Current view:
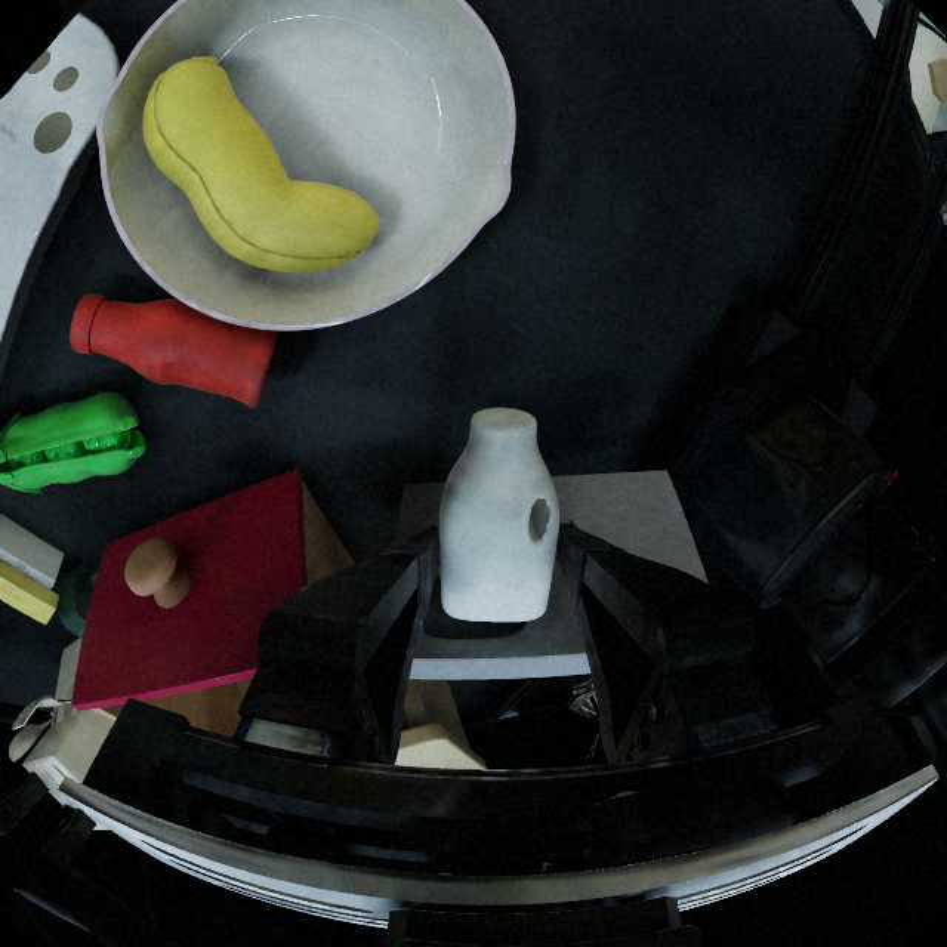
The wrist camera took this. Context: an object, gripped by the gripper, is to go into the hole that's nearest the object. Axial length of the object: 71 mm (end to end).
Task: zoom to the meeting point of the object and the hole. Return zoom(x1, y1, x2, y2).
zoom(310, 340, 710, 740)
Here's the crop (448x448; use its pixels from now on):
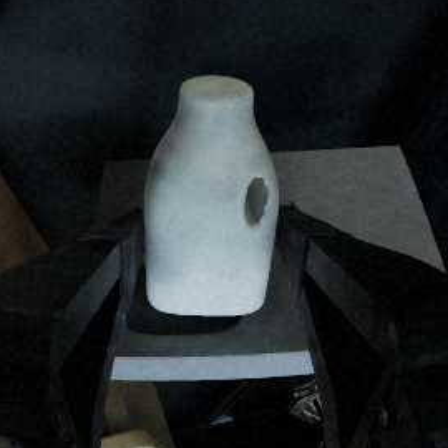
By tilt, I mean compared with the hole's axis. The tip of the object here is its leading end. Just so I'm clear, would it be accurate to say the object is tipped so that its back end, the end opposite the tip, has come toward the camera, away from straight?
No
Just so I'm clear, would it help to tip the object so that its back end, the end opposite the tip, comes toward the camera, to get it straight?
Yes
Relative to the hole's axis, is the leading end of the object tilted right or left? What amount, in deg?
7.7° left
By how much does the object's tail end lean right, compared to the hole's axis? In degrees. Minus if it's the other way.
7.7
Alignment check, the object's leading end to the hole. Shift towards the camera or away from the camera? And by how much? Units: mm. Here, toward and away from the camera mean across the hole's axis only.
2.3 mm away
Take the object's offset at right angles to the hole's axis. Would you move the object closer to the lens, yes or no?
No
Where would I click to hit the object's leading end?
[205, 286]
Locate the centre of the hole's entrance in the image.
[181, 290]
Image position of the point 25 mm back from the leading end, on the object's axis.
[209, 227]
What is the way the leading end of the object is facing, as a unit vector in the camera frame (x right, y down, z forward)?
[-0.02, 0.89, 0.46]
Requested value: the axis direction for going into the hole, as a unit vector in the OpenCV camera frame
[0.09, 0.72, 0.69]
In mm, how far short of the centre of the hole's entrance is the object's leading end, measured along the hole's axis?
4.8 mm
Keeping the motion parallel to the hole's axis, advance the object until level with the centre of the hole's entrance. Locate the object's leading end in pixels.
[206, 292]
